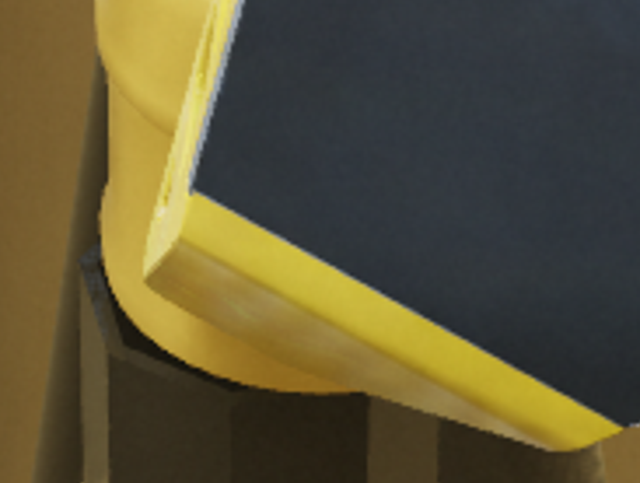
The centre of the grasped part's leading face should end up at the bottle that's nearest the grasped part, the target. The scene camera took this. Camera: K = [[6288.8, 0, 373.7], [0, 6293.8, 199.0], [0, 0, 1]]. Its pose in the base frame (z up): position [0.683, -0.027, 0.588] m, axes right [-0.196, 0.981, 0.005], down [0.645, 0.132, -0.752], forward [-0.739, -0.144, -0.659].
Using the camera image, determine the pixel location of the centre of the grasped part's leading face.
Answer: (321, 246)
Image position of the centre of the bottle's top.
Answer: (261, 280)
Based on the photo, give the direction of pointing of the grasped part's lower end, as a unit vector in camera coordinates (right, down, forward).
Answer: [-0.01, 0.76, 0.65]
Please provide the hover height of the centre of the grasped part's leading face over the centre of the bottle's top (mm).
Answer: 2.3 mm
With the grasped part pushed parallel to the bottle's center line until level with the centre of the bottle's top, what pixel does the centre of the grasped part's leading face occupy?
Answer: (321, 269)
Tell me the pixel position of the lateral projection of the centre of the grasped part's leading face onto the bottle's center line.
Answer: (261, 258)
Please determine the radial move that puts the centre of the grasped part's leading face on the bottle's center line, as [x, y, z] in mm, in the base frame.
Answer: [2.2, -4.2, 0.0]
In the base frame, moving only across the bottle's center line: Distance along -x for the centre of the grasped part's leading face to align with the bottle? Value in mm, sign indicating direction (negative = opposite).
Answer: -2.2
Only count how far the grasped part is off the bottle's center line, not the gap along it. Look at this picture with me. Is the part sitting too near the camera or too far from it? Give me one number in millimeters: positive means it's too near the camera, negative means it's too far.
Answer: -1.3 mm
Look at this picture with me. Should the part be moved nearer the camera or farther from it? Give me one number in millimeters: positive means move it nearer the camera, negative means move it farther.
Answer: +1.3 mm
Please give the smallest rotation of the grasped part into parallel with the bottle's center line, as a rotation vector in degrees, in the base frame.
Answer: [0, 1, 0]
